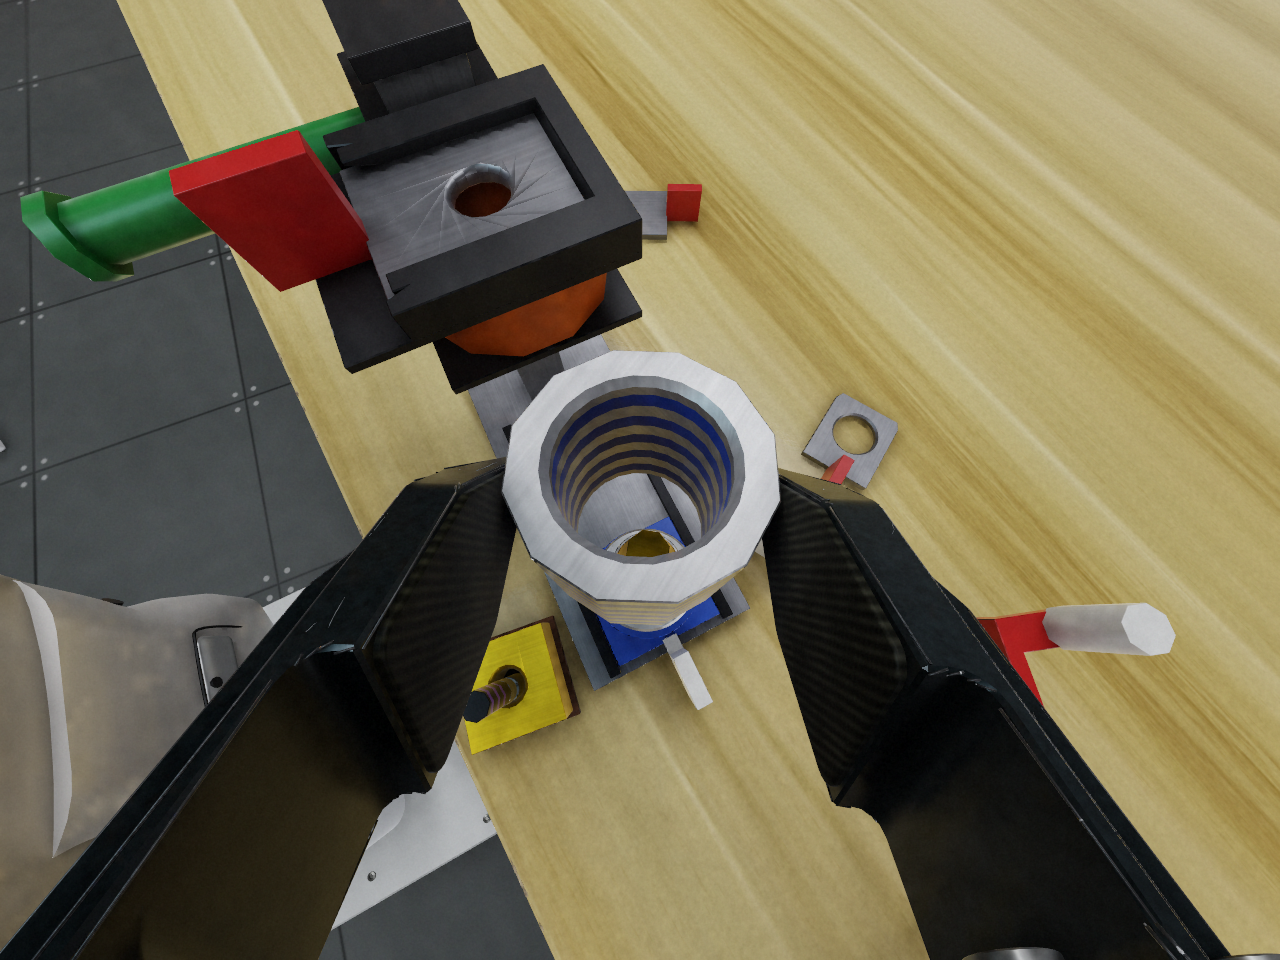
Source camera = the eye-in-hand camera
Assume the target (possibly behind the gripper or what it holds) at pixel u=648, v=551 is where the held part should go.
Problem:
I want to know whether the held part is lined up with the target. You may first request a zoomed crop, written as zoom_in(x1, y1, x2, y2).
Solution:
zoom_in(500, 400, 800, 700)
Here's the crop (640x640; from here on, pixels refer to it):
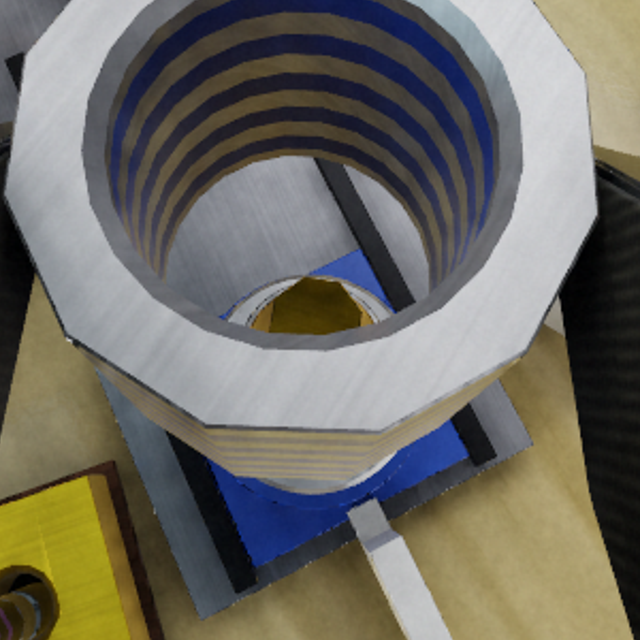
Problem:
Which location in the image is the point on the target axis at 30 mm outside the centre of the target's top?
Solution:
[319, 277]
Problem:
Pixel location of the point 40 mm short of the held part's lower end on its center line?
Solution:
[302, 151]
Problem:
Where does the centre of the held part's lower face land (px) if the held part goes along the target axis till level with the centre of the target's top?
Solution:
[297, 290]
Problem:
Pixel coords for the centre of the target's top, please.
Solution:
[315, 323]
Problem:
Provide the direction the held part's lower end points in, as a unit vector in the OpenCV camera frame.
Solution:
[-0.01, 0.38, 0.93]
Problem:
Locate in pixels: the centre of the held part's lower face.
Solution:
[297, 280]
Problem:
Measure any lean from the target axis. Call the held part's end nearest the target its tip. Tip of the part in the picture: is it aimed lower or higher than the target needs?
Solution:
lower
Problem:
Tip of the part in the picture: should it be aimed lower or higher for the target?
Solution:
higher
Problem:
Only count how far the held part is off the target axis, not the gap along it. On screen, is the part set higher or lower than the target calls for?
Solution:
higher
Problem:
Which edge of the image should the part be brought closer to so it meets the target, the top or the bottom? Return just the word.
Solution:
bottom
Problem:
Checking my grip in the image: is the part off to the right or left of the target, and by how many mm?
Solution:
Left, 2.3 mm
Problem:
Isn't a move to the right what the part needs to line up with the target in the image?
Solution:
Yes
